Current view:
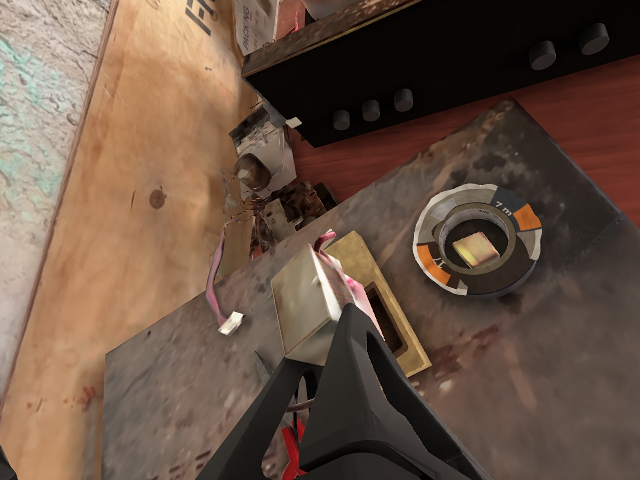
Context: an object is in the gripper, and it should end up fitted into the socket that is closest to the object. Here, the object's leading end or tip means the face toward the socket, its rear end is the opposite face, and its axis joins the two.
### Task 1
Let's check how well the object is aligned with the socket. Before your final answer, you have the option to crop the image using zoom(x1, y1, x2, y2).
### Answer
zoom(280, 240, 440, 400)
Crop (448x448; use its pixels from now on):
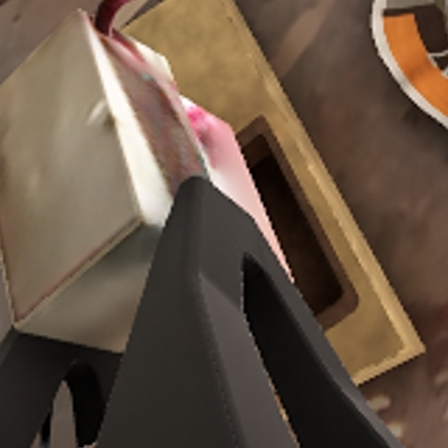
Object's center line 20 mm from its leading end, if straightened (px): [175, 220]
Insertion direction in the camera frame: [0.48, 0.31, 0.82]

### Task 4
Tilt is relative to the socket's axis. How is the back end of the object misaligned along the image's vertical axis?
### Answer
Tilted up

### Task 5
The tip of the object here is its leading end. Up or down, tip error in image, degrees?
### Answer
Down 2°
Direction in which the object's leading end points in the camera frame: [0.64, 0.37, 0.67]
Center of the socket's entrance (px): [257, 242]
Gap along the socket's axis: 18.7 mm

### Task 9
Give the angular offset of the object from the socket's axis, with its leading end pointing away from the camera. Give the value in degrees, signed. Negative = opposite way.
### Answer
-13

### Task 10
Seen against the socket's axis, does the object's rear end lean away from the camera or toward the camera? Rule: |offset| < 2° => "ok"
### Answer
Away
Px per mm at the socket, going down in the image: 5.0
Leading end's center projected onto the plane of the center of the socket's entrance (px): [255, 243]
